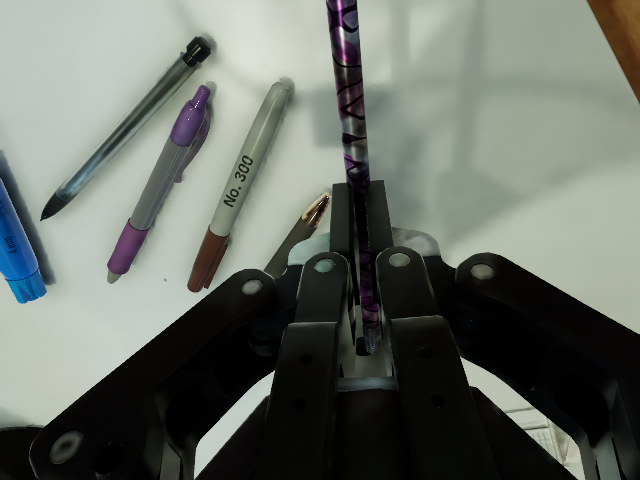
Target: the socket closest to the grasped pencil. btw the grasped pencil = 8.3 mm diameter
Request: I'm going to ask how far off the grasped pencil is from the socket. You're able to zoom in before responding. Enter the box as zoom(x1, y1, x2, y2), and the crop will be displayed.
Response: zoom(310, 290, 410, 390)
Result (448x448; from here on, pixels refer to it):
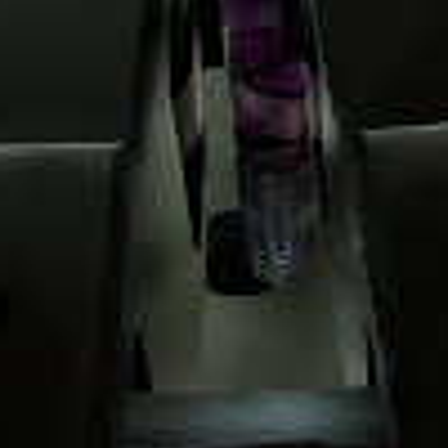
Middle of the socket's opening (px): (239, 252)
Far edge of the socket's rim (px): (235, 209)
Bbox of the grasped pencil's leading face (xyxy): [246, 228, 326, 294]
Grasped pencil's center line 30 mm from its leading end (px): (268, 63)
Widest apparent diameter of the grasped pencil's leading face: 80 px
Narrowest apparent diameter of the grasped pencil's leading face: 66 px
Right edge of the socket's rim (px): (296, 247)
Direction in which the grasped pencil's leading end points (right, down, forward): [0.14, 0.78, 0.61]

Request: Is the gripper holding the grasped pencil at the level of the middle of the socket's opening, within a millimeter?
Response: Yes
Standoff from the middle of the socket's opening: 0.4 mm
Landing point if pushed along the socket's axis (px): (286, 263)

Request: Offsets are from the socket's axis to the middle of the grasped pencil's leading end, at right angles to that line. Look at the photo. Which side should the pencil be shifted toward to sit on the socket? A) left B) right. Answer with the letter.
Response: A

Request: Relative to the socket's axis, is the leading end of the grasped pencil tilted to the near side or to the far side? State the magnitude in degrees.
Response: Far side, 4 degrees

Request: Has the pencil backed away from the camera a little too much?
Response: No
